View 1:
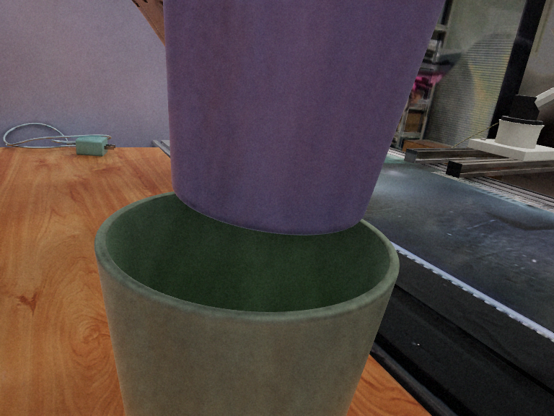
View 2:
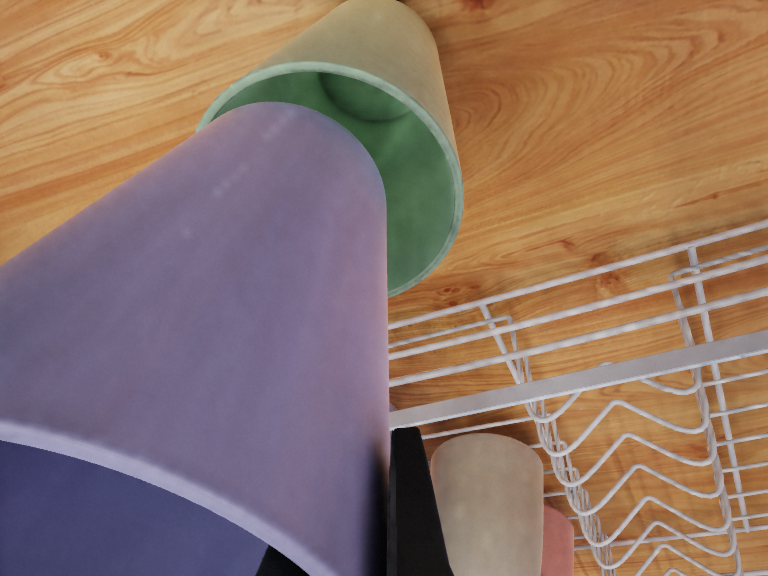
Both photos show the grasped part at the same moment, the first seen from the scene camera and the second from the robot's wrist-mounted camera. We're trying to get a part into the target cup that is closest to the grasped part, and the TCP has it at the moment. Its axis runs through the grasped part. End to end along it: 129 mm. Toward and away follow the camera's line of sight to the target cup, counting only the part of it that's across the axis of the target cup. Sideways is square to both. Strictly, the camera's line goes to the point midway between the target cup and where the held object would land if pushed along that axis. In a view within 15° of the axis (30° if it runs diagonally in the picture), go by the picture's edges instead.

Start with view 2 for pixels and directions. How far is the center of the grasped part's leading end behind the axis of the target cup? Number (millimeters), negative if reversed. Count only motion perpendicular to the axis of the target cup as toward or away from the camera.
-1
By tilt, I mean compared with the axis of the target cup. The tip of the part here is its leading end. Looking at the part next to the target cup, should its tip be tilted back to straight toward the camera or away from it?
Its tip should be tilted back toward the camera.
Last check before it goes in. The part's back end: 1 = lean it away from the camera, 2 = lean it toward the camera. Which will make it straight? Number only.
1
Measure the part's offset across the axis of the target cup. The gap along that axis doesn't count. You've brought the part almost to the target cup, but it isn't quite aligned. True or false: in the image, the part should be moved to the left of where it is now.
False
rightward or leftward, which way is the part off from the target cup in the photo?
leftward
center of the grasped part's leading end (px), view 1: (268, 197)
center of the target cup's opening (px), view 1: (252, 231)
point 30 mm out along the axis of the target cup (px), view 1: (261, 132)
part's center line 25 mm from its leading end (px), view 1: (281, 119)
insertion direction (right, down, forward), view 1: [-0.10, 0.94, 0.34]
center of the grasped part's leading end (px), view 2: (287, 198)
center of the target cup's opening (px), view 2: (324, 200)
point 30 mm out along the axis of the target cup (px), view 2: (303, 255)
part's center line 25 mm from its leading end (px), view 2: (266, 240)
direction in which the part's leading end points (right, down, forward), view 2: [0.10, -0.58, 0.81]
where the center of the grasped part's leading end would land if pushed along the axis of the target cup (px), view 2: (293, 185)
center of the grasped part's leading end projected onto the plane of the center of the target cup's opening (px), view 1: (266, 220)
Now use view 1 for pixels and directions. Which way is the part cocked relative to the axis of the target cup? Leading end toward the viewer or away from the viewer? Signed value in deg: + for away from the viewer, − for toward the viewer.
+0.5
